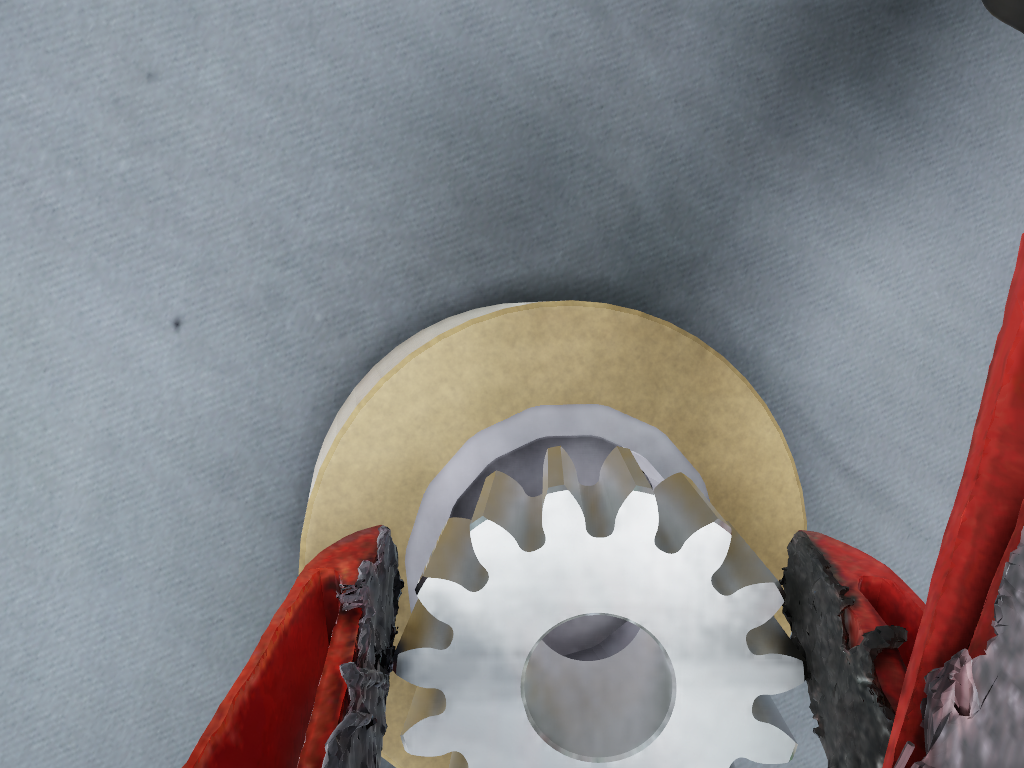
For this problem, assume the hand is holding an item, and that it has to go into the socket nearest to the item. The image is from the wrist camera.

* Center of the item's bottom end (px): [586, 603]
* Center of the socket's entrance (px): [568, 563]
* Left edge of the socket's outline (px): [437, 571]
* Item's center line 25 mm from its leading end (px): [598, 686]
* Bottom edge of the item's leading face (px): [585, 759]
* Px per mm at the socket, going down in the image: 5.9
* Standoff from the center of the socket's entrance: 29.1 mm
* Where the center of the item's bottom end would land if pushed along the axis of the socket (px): [538, 545]
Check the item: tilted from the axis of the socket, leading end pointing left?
No
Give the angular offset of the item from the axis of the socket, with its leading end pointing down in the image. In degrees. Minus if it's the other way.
0
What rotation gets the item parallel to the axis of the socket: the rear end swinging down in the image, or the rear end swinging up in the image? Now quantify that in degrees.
0°
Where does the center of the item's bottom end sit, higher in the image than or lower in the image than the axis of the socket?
Higher
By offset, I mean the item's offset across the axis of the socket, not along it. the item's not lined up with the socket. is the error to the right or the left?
to the left
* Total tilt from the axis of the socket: 13°
